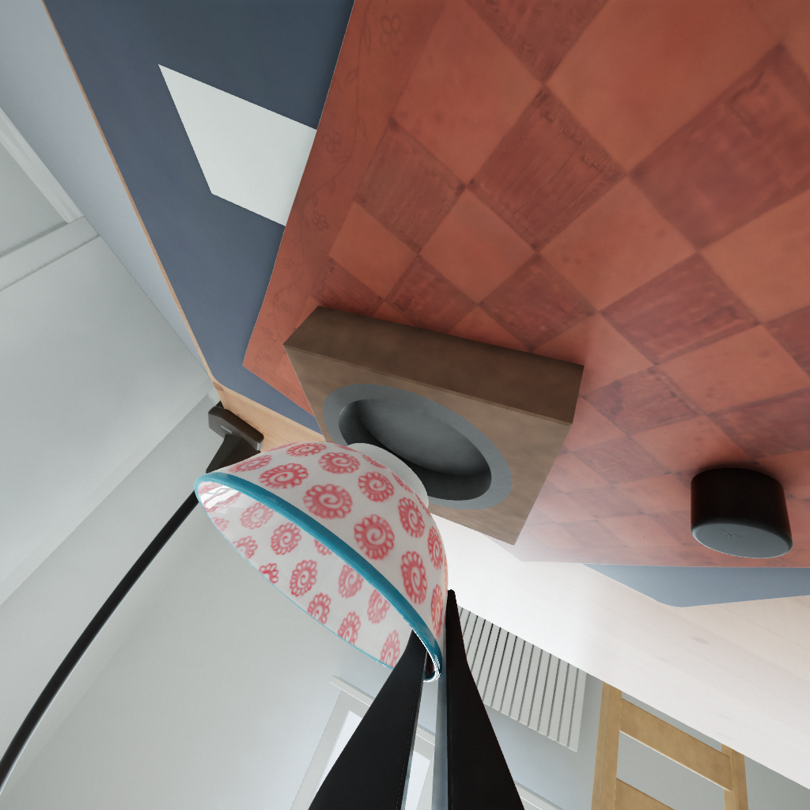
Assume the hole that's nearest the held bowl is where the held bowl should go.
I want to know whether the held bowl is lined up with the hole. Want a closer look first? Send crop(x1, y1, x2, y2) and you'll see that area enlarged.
crop(190, 300, 560, 670)
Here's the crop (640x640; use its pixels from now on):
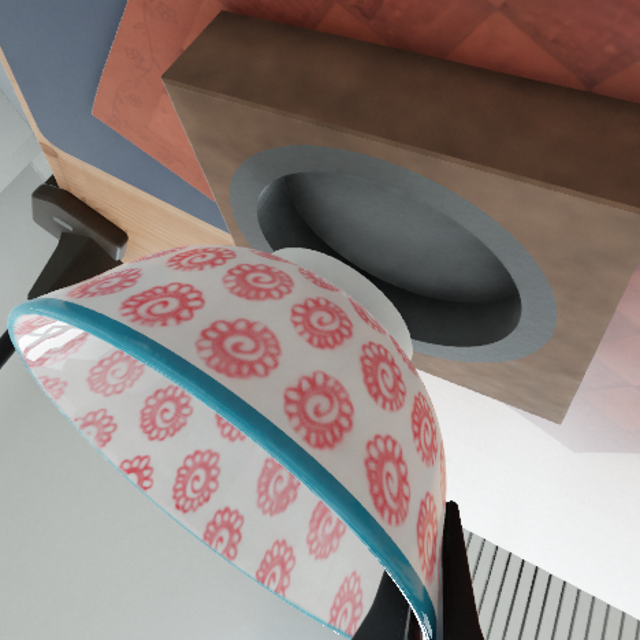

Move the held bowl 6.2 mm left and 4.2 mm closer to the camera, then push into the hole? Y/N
No. That move goes the wrong way. Tilt the held bowl's back end 8.5° right and 6.7° farther from the camera, pivoting on its leading end. Shift the held bowl 6.2 mm right and 4.2 mm closer to the camera. Then push it straight in.
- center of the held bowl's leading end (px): x=337, y=311
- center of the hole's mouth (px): x=381, y=269
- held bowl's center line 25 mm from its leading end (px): x=286, y=379
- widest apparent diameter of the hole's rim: 287 px
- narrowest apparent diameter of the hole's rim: 133 px
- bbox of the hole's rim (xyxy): [256, 172, 521, 346]
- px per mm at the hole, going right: 3.4
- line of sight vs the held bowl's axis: 62.1°
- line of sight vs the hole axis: 63.2°
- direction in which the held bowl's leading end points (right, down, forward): [0.50, -0.59, 0.63]
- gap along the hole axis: 16.4 mm
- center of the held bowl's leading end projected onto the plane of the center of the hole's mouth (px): x=360, y=265
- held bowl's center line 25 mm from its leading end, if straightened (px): x=296, y=389
